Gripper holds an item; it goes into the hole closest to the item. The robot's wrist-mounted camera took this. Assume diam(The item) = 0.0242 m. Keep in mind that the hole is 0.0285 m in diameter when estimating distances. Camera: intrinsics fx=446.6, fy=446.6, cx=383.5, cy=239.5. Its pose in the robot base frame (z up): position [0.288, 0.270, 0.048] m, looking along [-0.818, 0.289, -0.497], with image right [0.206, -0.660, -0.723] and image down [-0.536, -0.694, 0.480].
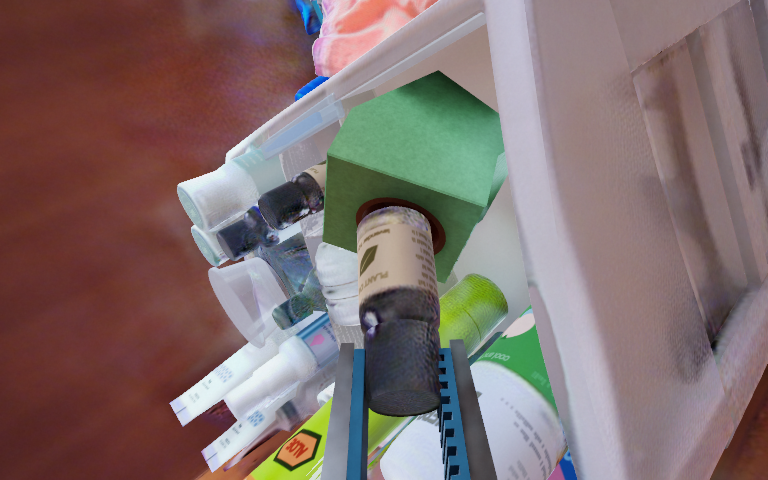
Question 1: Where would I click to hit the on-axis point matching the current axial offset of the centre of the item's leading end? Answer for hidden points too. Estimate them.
[394, 244]
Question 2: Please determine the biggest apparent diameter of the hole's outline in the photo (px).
81 px
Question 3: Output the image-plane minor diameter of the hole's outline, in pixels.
48 px
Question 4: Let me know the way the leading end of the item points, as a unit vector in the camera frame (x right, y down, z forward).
[-0.04, -0.77, 0.64]
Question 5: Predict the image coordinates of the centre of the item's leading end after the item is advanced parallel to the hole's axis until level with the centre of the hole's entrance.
[398, 214]
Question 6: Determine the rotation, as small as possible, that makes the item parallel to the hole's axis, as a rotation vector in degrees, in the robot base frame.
[-18, -6, -4]
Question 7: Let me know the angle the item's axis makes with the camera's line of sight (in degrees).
49°
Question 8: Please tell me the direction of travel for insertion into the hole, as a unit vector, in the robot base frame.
[0.00, 0.50, -0.87]
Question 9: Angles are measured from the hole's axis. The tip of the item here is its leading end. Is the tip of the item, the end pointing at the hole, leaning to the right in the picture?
No
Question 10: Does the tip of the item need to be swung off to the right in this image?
Yes.
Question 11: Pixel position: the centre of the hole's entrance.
[399, 230]
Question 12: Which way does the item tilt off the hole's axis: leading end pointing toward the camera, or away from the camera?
away
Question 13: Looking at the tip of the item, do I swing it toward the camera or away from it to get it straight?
Toward
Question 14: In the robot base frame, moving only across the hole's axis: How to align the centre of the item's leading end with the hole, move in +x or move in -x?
-x
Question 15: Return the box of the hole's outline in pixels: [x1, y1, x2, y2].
[361, 202, 439, 255]
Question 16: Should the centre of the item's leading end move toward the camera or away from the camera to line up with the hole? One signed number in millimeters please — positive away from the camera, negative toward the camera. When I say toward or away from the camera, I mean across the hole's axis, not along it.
8.1
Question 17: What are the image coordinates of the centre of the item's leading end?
[393, 228]
